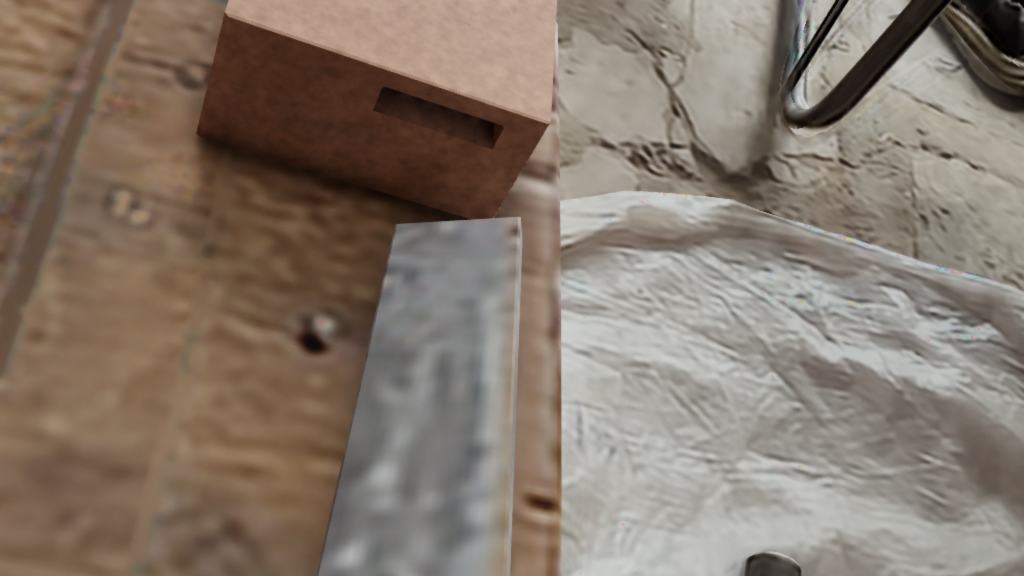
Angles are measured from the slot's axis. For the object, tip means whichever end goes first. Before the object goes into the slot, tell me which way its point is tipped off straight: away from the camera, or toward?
Away

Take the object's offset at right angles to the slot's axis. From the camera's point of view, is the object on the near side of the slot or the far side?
The far side.

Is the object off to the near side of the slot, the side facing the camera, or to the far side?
far

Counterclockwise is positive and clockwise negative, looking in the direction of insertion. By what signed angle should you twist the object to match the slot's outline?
-25°

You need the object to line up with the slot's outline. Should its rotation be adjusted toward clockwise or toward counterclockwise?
It should be adjusted toward clockwise.

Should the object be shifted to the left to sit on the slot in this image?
Yes

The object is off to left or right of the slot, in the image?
Right
